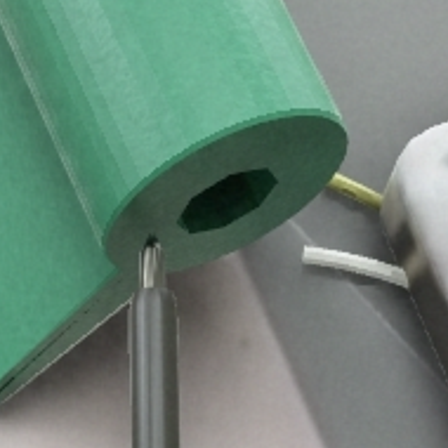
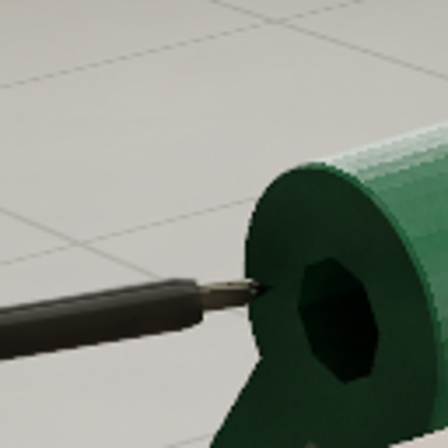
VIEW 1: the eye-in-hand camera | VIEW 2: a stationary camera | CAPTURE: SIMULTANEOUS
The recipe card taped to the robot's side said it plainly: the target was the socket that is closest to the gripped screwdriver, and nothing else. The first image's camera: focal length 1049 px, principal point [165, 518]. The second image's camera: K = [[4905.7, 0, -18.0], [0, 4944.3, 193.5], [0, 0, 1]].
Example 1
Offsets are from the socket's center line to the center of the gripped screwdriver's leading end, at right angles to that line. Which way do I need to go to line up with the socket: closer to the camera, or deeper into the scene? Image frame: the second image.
Closer to the camera.
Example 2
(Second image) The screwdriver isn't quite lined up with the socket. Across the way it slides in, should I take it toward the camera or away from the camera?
toward
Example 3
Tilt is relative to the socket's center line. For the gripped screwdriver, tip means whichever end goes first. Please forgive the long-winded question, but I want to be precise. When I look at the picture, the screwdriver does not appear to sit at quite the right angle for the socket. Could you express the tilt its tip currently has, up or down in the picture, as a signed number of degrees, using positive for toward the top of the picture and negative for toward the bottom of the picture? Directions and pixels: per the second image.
-8°
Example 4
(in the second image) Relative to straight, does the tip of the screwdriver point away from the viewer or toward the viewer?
toward
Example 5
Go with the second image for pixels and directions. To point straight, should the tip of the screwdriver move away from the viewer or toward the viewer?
away
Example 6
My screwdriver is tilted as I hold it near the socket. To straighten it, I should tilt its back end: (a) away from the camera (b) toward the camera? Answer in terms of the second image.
b
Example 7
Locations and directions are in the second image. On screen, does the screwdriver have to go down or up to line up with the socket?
Down
